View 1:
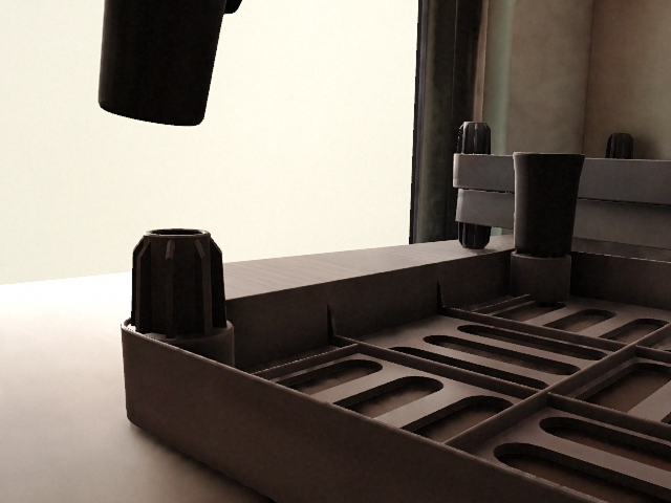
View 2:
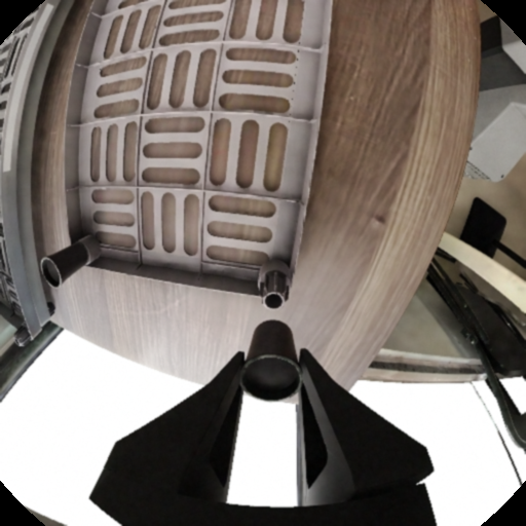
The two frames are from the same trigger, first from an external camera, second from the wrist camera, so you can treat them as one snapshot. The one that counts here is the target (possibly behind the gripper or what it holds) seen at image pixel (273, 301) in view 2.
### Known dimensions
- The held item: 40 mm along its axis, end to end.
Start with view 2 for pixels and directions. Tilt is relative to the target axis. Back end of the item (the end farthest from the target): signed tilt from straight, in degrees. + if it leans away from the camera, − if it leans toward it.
-13°

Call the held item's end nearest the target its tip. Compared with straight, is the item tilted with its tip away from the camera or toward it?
It's tilted with its tip away from the camera.

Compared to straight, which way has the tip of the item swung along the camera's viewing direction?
Away from the camera

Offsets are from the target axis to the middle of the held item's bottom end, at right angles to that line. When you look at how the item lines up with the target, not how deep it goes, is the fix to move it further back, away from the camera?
No

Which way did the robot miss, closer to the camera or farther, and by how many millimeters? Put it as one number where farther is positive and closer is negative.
+8 mm

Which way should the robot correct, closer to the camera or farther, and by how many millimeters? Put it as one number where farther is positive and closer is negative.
-8 mm
